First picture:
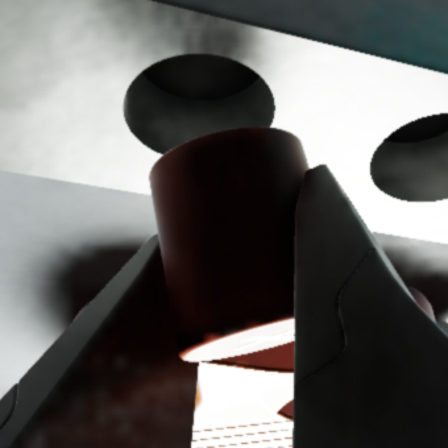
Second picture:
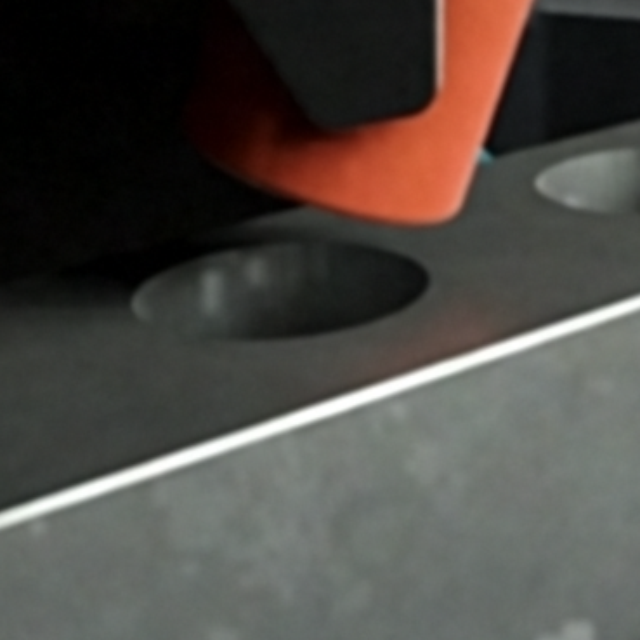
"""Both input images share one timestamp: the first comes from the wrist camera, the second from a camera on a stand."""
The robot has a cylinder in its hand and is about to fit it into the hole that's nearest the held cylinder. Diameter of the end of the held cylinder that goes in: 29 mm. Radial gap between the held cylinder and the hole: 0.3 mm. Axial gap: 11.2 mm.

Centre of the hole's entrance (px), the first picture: (199, 112)
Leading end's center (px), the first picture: (226, 160)
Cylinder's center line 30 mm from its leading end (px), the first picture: (263, 325)
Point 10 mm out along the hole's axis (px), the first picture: (198, 149)
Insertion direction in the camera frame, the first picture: [-0.07, -0.67, 0.74]
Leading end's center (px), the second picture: (319, 167)
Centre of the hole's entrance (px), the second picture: (281, 287)
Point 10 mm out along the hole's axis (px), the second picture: (273, 190)
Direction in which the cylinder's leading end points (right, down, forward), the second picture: [-0.31, 0.89, 0.34]
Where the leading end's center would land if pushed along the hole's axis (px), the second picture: (328, 275)
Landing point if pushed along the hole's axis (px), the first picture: (226, 118)
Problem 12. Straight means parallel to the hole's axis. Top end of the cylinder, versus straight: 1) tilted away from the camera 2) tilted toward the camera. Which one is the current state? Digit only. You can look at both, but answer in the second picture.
2
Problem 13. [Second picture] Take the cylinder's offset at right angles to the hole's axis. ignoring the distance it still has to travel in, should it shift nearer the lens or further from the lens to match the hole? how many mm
nearer the lens, 3 mm
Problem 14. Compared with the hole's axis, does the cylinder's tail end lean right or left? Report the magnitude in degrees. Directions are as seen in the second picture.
Right, 22 deg
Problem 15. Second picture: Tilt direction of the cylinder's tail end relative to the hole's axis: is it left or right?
Right
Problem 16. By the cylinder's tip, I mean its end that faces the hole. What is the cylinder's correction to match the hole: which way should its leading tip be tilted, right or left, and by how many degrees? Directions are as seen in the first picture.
Right, 12 degrees
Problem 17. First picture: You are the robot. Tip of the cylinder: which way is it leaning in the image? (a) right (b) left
b
